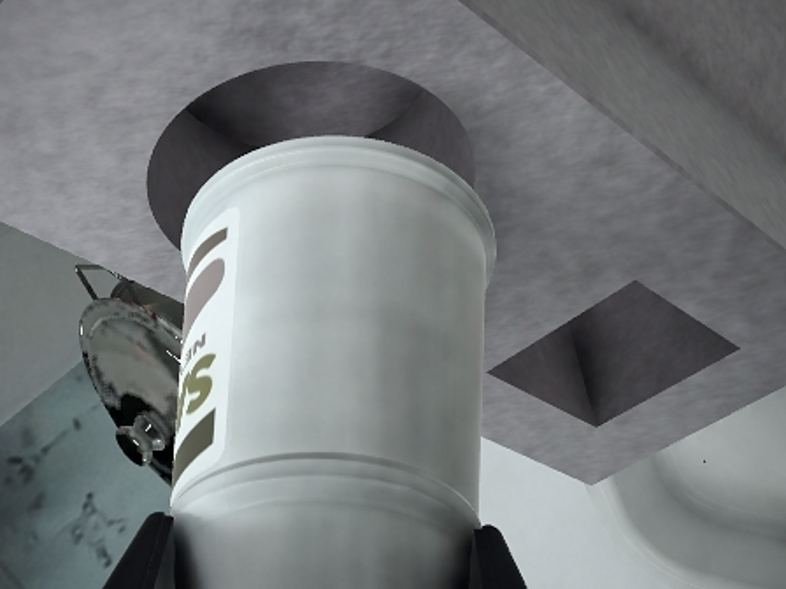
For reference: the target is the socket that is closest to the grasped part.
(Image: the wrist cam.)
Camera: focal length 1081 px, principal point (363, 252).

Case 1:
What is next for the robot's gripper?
Tilt the grasped part's rear end 6.1° right, pivoting on its leading end. Shift the grasped part 3.1 mm left. Then guide it straight in.
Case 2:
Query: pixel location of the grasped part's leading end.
(339, 248)
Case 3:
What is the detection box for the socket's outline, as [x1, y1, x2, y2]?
[146, 62, 475, 290]
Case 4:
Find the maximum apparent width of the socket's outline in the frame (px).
329 px
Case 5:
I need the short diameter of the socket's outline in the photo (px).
228 px
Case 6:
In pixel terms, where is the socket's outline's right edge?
(475, 174)
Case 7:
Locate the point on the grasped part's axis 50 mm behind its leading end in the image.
(326, 568)
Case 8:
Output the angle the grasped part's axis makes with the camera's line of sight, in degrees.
48.6°
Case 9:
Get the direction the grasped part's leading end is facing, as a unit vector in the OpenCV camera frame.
[0.01, -0.75, 0.66]
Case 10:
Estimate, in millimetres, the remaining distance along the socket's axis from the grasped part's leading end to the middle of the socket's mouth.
12.9 mm
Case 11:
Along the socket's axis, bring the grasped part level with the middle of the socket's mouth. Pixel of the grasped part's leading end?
(332, 185)
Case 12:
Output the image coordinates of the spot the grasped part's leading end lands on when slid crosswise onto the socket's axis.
(318, 252)
